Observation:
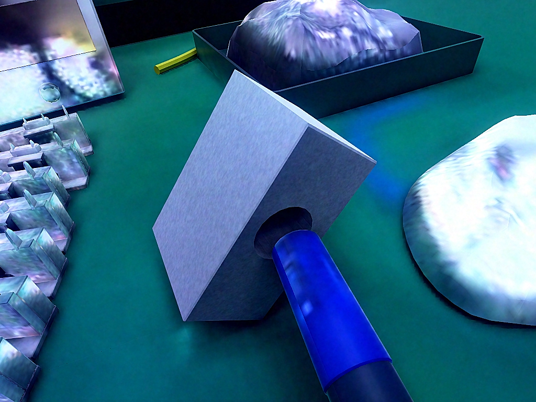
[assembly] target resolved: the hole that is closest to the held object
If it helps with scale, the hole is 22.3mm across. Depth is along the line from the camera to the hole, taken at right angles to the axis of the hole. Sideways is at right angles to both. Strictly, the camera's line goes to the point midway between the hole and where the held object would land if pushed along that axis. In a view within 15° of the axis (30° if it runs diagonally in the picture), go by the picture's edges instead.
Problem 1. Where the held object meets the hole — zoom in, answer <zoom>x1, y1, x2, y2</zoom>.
<zoom>200, 92, 510, 402</zoom>
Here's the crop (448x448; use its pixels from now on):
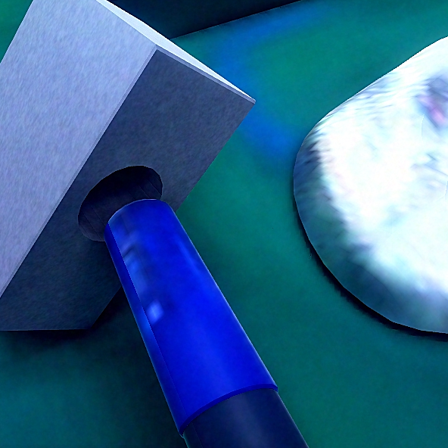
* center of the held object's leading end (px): (137, 222)
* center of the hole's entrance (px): (121, 205)
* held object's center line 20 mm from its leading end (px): (173, 297)
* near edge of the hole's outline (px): (101, 179)
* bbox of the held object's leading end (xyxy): [102, 195, 171, 246]
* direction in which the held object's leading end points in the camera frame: [-0.29, -0.63, 0.72]
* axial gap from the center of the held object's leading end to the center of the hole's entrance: 6.6 mm
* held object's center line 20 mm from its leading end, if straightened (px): (189, 289)
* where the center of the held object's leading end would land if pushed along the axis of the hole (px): (122, 204)
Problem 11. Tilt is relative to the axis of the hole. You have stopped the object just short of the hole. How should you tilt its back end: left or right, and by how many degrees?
Right, 10°
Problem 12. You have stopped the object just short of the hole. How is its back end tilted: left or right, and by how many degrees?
Left, 10°
